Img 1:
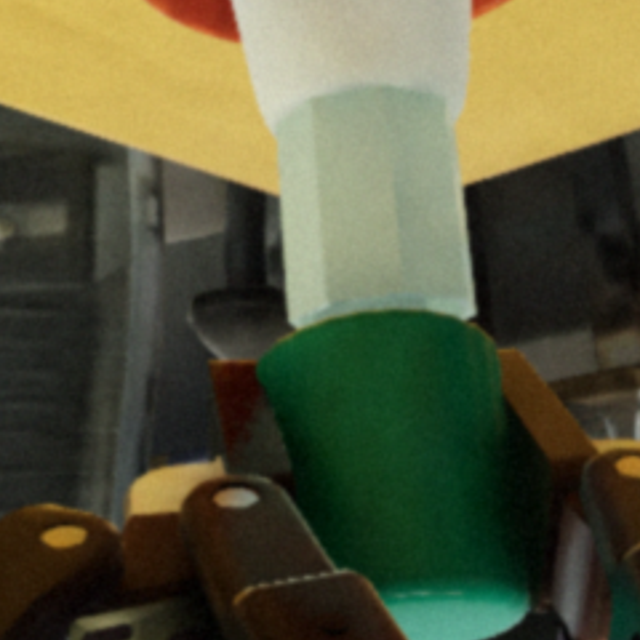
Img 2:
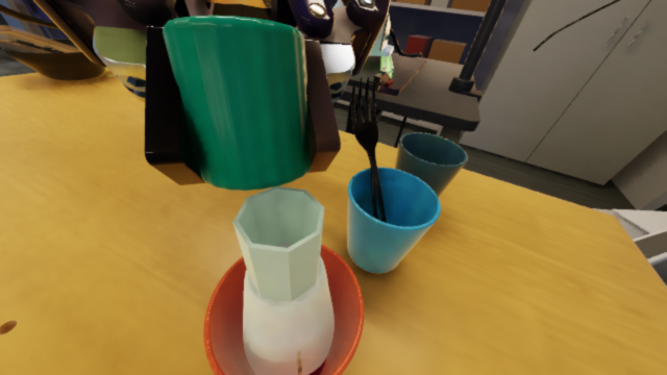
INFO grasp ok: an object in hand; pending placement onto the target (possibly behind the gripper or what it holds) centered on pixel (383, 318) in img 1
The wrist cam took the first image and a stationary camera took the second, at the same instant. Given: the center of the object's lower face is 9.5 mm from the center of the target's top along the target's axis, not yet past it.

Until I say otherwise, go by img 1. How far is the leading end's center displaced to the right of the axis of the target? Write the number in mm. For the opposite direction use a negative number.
-1.9
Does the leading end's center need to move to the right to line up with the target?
yes
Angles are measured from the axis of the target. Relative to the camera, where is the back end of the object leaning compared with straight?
Toward the camera
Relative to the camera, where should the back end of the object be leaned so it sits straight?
Away from the camera
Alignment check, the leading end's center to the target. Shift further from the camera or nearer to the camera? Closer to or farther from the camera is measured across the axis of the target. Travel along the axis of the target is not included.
further
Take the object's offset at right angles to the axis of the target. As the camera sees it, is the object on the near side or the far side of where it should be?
the near side
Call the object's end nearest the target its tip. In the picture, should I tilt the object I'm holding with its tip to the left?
No
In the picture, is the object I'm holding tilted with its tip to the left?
Yes
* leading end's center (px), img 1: (374, 364)
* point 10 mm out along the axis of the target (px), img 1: (389, 383)
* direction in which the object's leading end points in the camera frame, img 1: [-0.02, -0.84, 0.55]
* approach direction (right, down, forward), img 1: [-0.04, -0.95, 0.31]
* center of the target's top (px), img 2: (281, 214)
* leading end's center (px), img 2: (260, 169)
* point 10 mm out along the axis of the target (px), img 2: (279, 191)
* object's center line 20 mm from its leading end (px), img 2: (250, 105)
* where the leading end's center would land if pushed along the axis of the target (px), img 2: (263, 190)
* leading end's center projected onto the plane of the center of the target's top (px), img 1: (369, 298)
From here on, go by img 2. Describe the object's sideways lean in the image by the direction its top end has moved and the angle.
Left, 2°
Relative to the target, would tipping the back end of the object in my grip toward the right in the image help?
Yes
